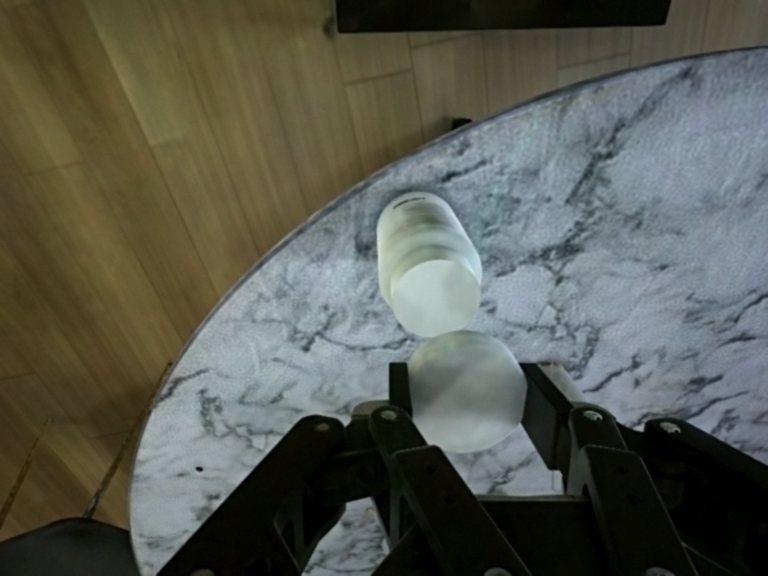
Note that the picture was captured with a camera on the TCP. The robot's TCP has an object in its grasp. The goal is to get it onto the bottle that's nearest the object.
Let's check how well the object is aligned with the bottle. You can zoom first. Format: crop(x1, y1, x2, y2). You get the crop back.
crop(280, 200, 560, 480)
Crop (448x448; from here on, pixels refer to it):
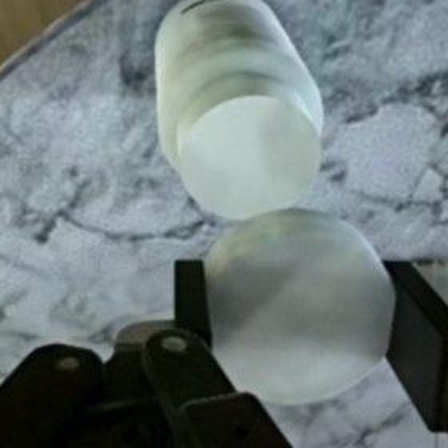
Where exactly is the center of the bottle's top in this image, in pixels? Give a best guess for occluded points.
[250, 161]
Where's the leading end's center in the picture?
[287, 293]
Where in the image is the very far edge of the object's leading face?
[310, 368]
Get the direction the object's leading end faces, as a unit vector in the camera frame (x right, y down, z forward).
[-0.02, -0.32, 0.95]
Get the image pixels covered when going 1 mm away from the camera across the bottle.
3.0
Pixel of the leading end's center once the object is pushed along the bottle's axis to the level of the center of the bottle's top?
[264, 211]
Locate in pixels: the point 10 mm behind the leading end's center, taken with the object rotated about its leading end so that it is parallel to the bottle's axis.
[296, 321]
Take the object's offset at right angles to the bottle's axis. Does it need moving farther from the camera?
No.
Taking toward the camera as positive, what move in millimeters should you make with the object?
18 mm
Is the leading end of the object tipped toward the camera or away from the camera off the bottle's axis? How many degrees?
Away, 9°
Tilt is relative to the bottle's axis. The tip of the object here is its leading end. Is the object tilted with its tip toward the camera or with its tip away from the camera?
It's tilted 9° with its tip away from the camera.
